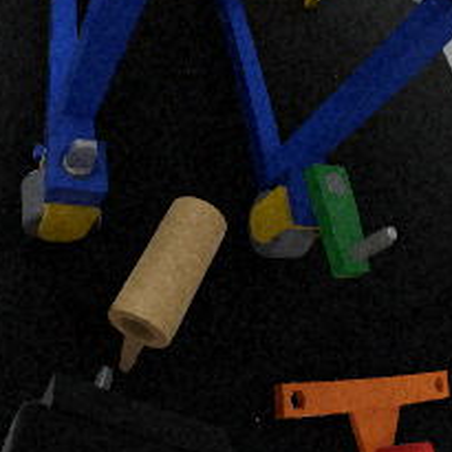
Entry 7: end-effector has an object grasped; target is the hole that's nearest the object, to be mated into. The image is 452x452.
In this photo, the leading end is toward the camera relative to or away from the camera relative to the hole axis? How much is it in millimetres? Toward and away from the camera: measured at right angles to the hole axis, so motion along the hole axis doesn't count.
Can't tell exactly from this view: somewhere between 2 mm away and 13 mm away. I'd look again from closer, or from another side.
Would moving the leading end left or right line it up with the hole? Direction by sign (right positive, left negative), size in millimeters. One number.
3
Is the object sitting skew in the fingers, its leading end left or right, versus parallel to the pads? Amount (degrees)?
Unclear from this view: probably between 16° left and 20° right. I'd look again from closer, or from another side.
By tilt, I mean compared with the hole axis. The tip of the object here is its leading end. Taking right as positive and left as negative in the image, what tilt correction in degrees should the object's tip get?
12°
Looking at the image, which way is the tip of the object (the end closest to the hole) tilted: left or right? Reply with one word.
left
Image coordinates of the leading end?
[107, 367]
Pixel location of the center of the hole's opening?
[137, 329]
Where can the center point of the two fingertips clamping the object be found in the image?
[90, 423]
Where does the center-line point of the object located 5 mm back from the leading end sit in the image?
[103, 379]
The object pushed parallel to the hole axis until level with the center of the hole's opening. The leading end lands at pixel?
[129, 331]
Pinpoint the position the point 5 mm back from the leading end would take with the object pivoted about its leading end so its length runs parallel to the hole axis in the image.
[101, 378]
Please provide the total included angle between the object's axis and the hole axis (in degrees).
12°
